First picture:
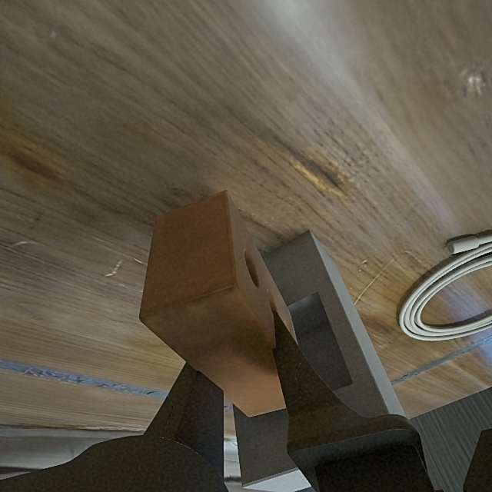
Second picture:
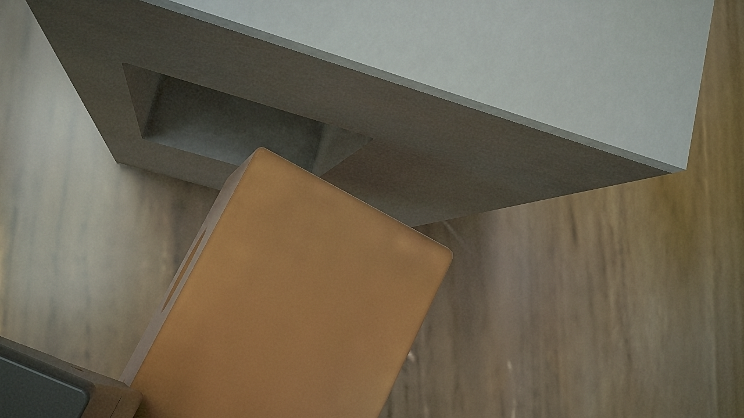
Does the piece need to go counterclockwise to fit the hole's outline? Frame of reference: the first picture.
Yes
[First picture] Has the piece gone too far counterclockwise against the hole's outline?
No
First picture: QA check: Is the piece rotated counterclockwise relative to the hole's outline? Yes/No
No
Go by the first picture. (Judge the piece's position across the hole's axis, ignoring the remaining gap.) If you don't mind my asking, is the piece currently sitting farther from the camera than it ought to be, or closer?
farther
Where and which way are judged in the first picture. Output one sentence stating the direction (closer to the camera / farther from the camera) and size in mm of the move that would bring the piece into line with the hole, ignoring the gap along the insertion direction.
Move it 6.7 mm closer to the camera.
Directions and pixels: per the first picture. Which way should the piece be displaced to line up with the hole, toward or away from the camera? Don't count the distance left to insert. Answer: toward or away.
toward
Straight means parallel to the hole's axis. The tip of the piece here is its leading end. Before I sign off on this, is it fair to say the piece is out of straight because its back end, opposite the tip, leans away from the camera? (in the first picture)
No
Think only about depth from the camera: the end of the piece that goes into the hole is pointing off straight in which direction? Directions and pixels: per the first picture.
Away from the camera
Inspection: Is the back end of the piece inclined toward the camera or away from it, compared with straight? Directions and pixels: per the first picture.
The back end is inclined 6° toward the camera.
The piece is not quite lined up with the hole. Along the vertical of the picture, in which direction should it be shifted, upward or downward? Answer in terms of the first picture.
Upward
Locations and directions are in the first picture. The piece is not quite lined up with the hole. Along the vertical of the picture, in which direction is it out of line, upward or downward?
Downward
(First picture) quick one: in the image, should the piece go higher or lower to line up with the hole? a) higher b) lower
a
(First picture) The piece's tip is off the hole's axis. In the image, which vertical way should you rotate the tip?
Up
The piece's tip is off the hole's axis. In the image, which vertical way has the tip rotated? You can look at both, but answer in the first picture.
Down
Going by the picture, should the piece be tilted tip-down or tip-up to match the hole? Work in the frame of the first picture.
tip-up
